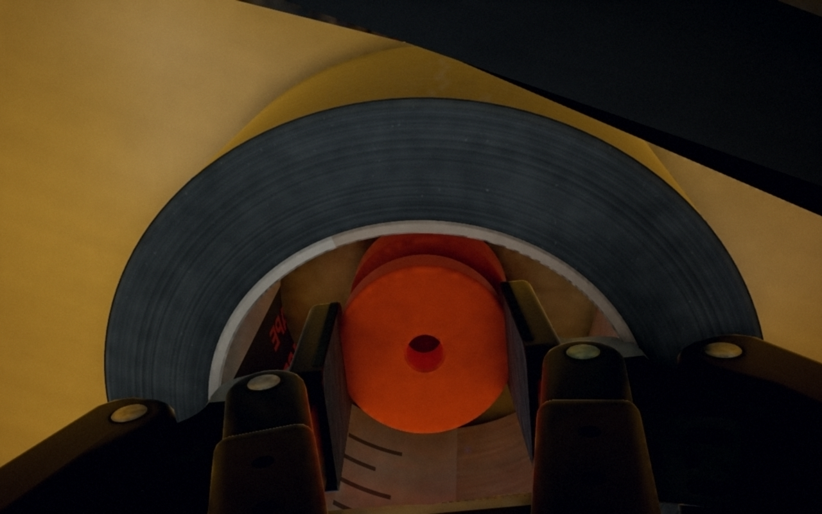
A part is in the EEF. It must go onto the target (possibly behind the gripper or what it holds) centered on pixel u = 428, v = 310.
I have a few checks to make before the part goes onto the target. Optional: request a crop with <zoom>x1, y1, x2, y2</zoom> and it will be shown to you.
<zoom>220, 110, 550, 440</zoom>
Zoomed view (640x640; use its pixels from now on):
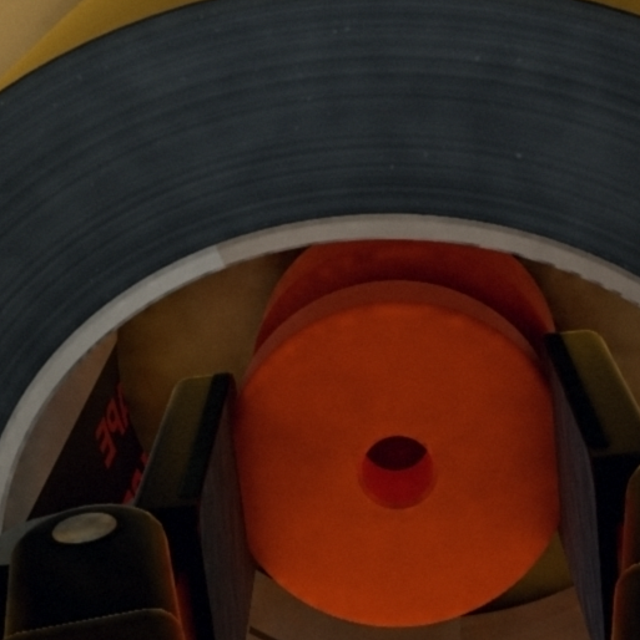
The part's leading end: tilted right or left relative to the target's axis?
Left
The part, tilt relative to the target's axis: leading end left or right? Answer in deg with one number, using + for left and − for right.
3
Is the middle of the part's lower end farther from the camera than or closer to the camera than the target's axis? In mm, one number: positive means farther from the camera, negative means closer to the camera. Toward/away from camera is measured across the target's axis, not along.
0.3
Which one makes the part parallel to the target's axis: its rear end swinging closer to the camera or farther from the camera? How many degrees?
11° farther
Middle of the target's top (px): (404, 389)
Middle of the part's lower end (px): (395, 437)
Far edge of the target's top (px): (390, 519)
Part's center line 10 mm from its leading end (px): (397, 471)
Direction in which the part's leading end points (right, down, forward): [-0.01, -0.25, 0.97]
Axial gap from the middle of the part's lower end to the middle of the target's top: 10.5 mm
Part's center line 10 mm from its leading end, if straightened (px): (390, 487)
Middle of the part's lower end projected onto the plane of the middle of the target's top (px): (400, 391)
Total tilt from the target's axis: 11°
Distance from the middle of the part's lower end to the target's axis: 0.5 mm
